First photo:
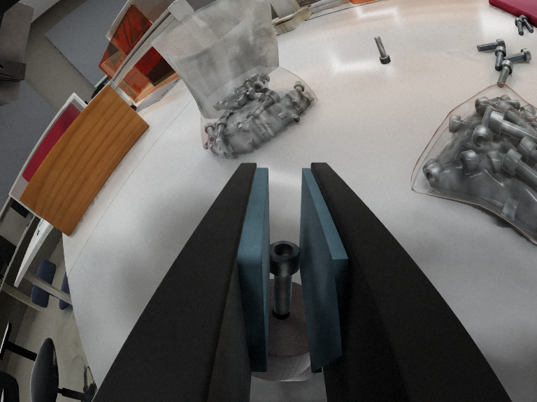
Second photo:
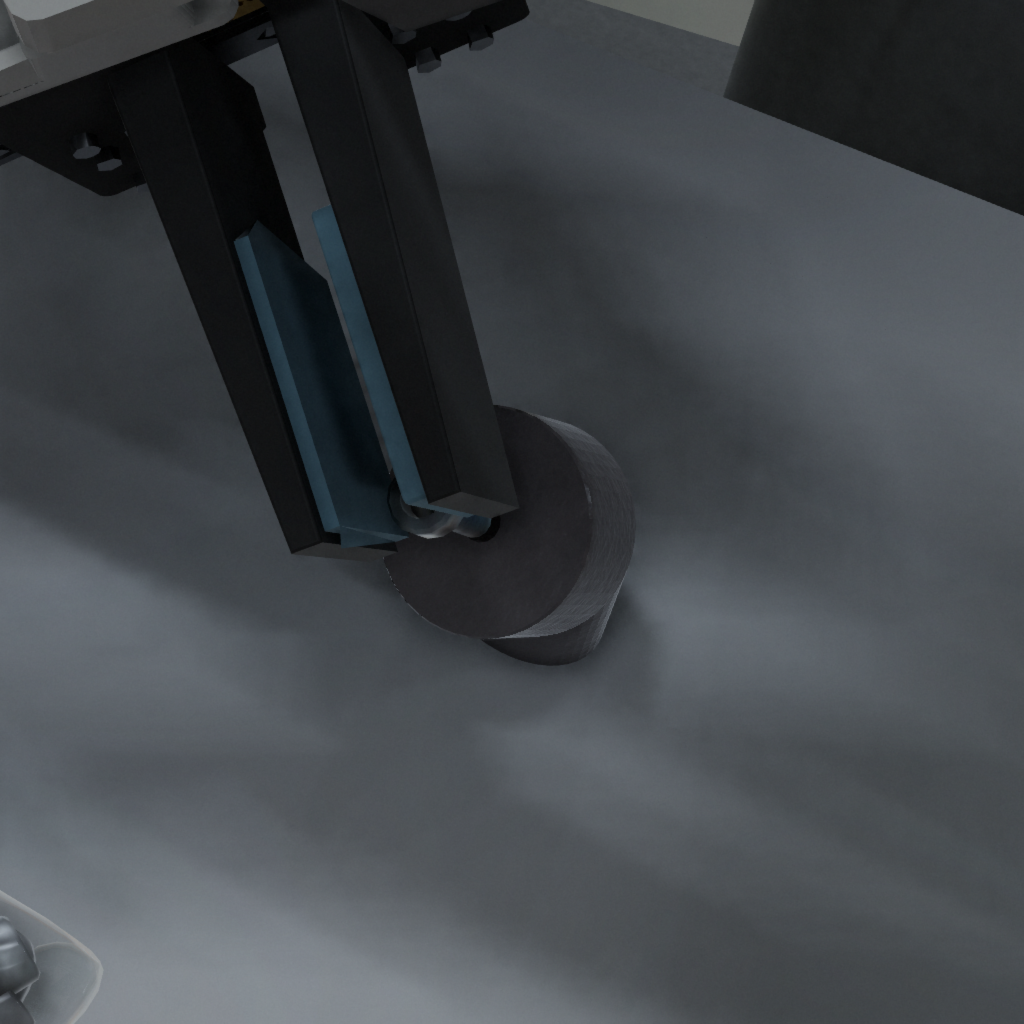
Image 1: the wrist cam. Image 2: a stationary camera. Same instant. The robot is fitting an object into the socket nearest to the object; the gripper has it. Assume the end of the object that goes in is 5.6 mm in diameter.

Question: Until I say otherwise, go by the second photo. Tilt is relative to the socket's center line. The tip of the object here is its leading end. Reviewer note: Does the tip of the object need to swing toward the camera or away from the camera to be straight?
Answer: The tip needs to swing 8° toward the camera.
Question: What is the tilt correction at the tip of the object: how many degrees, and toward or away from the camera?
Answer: 8° toward the camera
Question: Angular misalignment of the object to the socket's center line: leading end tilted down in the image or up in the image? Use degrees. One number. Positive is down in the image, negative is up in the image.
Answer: 4
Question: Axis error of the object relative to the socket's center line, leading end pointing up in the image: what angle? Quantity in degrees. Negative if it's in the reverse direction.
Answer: -4
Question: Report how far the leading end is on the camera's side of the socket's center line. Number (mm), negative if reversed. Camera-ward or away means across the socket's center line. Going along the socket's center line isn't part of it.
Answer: 0
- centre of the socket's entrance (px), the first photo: (280, 312)
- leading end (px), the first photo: (282, 309)
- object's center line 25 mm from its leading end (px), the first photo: (283, 252)
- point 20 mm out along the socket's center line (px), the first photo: (292, 271)
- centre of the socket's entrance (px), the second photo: (481, 521)
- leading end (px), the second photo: (474, 519)
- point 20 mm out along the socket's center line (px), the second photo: (421, 514)
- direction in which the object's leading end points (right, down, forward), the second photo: [0.26, 0.11, 0.96]
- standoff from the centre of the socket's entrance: 2 mm
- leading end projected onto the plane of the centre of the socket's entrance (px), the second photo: (480, 520)
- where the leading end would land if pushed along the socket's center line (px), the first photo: (281, 313)
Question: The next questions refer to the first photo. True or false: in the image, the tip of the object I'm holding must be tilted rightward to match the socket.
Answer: False
